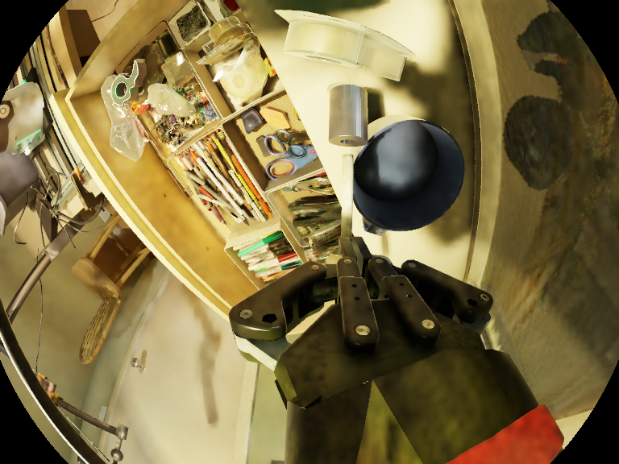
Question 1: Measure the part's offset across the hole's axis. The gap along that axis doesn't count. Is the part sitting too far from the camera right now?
Yes

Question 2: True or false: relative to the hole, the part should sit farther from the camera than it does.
False
